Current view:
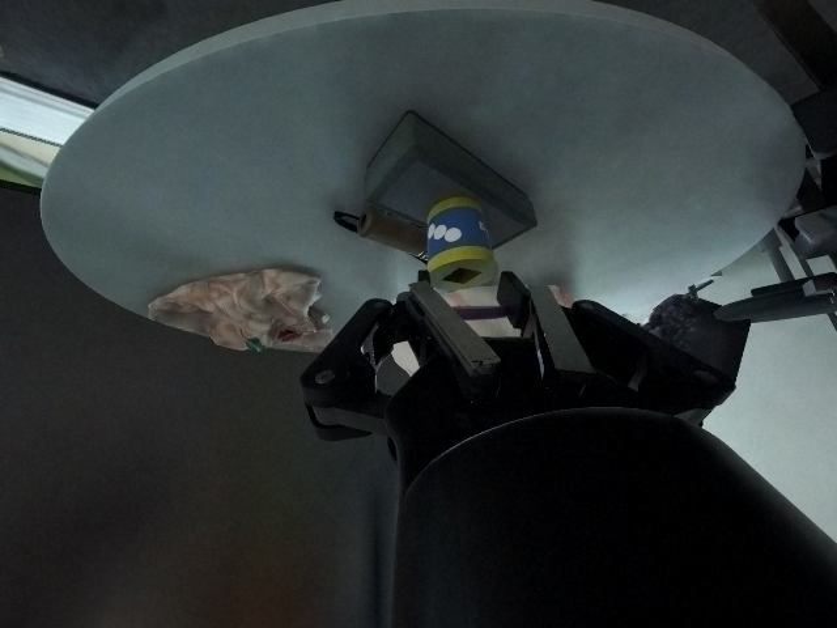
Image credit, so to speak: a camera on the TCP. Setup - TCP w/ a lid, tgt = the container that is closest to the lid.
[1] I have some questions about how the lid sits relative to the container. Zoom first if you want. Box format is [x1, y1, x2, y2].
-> [400, 210, 560, 370]
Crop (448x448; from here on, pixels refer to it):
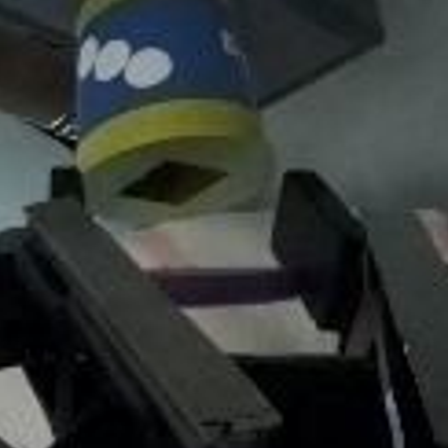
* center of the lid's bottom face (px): [184, 271]
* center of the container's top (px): [172, 185]
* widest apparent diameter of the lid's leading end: 234 px
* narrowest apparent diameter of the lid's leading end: 8 px
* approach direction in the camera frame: [-0.06, -0.96, 0.29]
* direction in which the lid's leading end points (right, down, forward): [-0.04, -1.00, -0.05]
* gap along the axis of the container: 22 mm
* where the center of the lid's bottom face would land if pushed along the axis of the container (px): [173, 182]
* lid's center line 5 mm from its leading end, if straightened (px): [187, 292]
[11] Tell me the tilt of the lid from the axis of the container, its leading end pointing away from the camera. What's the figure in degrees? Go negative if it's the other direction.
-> -19
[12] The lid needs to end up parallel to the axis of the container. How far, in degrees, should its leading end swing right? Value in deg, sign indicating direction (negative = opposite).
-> -5
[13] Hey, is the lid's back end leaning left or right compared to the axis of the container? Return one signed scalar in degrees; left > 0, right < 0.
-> 5
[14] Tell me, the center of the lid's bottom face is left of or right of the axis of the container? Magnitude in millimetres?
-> 0 mm
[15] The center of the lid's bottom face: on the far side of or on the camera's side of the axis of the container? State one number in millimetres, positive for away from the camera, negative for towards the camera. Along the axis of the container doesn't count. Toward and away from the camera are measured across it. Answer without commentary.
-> -2
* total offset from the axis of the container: 2 mm
